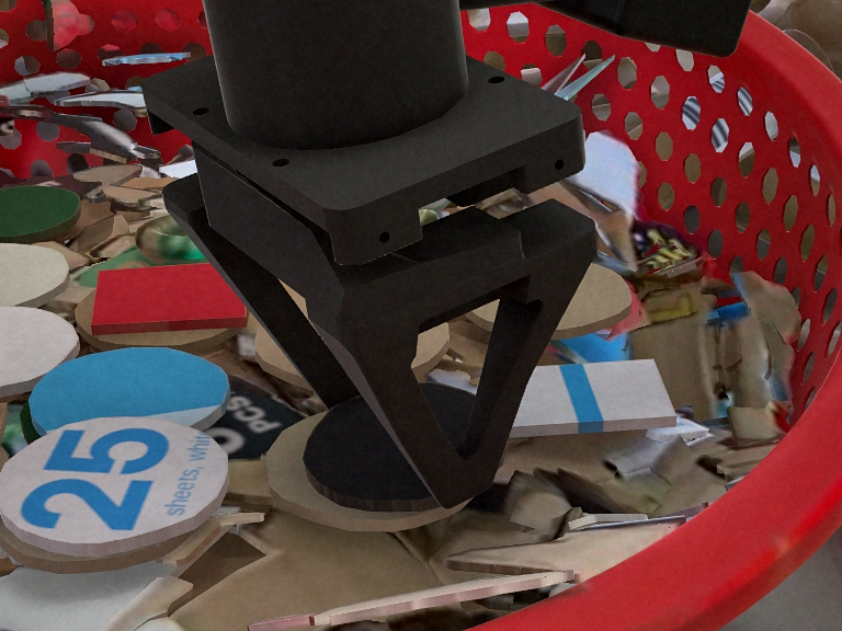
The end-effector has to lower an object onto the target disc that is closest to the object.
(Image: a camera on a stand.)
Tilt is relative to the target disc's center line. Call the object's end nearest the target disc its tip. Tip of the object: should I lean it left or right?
Left.

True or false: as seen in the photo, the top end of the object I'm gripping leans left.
True

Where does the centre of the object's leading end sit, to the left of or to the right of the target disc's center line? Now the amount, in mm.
7.6 mm right

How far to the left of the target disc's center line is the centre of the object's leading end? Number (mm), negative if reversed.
-7.6

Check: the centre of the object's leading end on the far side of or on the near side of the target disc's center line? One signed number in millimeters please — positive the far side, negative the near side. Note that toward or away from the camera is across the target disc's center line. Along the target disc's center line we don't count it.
-3.1

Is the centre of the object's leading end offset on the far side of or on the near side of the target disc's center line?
near side

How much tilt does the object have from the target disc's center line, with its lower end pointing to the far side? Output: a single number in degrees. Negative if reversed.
3

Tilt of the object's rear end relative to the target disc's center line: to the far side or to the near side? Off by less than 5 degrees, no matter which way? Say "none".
none

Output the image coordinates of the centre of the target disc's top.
(377, 456)

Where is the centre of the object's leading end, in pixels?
(406, 450)

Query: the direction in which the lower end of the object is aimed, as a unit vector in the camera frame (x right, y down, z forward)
[0.12, 0.86, 0.50]

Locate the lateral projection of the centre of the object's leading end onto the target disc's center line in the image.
(377, 445)
